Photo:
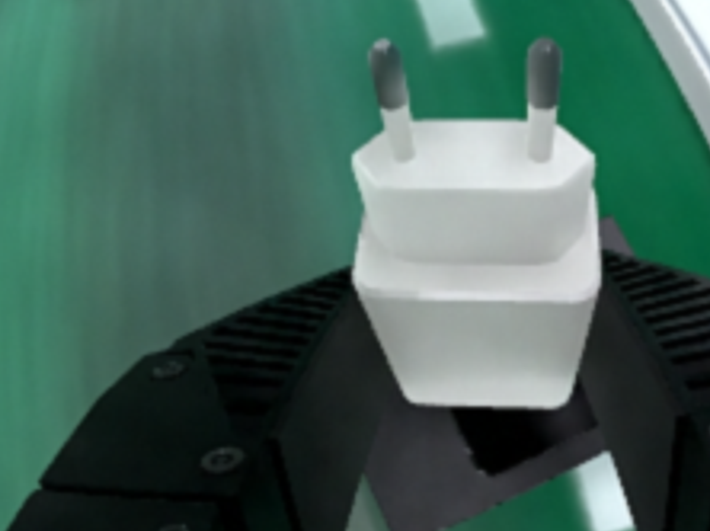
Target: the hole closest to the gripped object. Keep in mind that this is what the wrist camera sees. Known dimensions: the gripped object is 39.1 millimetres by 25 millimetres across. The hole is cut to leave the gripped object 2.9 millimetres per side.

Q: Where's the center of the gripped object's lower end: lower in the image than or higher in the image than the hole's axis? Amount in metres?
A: Higher, 0.0061 m
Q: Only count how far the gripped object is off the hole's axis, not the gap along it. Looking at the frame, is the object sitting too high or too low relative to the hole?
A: Too high
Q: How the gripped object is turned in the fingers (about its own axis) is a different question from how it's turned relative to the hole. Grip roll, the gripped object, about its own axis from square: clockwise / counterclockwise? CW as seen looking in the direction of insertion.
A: Clockwise
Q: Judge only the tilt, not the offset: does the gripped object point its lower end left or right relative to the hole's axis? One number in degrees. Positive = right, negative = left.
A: 1
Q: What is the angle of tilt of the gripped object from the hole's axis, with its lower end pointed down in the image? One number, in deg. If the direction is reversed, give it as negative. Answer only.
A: 12
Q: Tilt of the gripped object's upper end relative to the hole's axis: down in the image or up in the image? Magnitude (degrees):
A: Up, 12 deg
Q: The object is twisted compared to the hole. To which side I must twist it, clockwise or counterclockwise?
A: Counterclockwise
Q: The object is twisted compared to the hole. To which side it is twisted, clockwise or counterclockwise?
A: Clockwise
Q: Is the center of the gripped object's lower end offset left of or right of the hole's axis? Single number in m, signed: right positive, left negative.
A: -0.0118
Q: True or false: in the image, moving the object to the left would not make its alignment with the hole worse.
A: False
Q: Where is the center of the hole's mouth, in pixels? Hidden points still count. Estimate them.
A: (533, 392)
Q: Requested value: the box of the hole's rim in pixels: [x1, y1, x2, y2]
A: [431, 304, 635, 482]
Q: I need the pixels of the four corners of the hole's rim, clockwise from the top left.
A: (431, 376), (582, 304), (635, 406), (481, 482)
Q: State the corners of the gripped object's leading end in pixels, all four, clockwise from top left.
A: (411, 308), (569, 312), (571, 409), (400, 404)
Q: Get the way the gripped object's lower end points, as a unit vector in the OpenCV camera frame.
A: [0.04, 0.47, 0.88]
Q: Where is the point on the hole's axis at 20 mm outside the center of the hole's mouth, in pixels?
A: (539, 380)
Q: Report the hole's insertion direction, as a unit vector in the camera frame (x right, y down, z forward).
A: [0.02, 0.27, 0.96]
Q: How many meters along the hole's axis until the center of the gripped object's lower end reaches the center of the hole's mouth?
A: Can't tell exactly when looking along the axis: roughly 0.0120 to 0.0290 m. A look from the side would settle it.
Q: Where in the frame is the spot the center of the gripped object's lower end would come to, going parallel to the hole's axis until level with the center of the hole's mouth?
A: (488, 369)
